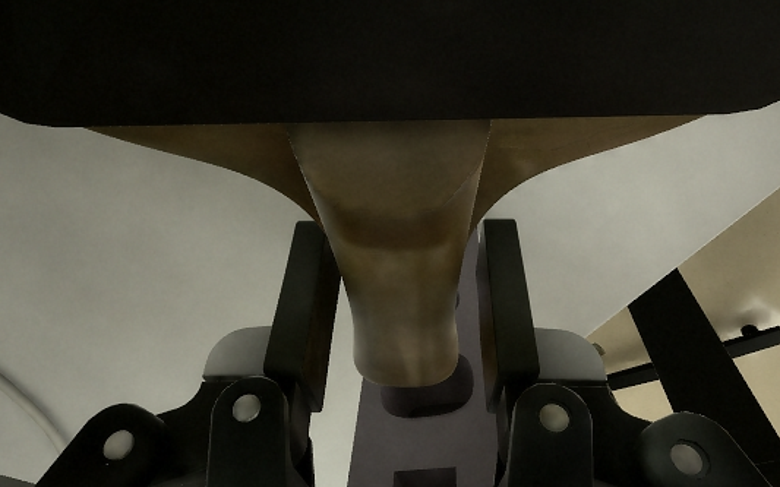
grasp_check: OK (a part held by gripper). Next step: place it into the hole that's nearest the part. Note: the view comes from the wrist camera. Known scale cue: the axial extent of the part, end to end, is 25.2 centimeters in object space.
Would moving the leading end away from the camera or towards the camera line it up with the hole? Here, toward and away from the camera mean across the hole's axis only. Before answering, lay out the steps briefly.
Leading end at (405, 348), hole at (426, 383)
Gap along the axis ≈ 29.9 mm
Pushed straight in, it lands at (426, 401)
Its miss has a component of 17.3 px towards the camera
Scale that way ≈ 2.24 px/mm
Offset = 17.3 / 2.24 = 7.7 mm
Final answer: Away

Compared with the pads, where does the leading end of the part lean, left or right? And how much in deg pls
Left, 1°

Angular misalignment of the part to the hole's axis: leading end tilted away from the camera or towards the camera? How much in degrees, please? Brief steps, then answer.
If it were straight, the part would be seen about 43° from end-on
It's seen about 20° from end-on
Its rear end leans 43 - 20 = 23° towards the camera, so its leading end points away from the camera
Final answer: Away, 23°

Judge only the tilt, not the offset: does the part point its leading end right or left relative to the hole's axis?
Left

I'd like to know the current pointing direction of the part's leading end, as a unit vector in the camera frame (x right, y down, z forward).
[0.03, 0.50, 0.87]

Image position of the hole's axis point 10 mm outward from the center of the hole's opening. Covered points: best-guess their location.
(419, 366)

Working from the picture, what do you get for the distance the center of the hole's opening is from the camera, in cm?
18.2 cm

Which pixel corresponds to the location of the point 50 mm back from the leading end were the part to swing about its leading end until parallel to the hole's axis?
(357, 223)

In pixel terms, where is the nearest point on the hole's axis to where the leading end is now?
(406, 329)
